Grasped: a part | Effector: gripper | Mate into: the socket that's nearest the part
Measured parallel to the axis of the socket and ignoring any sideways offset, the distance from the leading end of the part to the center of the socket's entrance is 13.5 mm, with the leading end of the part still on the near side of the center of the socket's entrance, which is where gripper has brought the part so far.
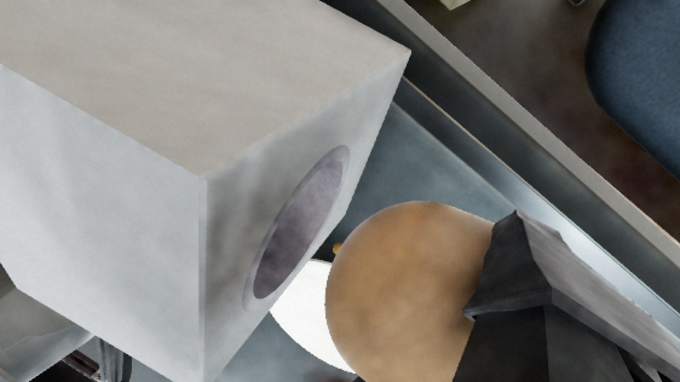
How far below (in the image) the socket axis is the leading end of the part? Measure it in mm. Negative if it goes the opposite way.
-0.5

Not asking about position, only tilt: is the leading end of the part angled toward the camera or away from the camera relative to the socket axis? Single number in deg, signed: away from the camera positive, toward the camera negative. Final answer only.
-1

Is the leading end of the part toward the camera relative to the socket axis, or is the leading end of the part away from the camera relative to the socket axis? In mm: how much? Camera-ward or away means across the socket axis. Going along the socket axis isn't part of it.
toward, 24.8 mm

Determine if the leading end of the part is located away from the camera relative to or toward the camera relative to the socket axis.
toward

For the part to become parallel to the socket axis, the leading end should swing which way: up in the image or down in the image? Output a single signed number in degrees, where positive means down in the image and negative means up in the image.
1

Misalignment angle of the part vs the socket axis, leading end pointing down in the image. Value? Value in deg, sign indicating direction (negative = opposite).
-1
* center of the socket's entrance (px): (302,230)
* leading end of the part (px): (333,245)
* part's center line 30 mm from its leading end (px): (449,313)
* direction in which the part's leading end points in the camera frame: [-0.86, -0.51, 0.01]
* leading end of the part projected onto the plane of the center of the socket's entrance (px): (282,216)
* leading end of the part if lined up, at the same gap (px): (341,252)
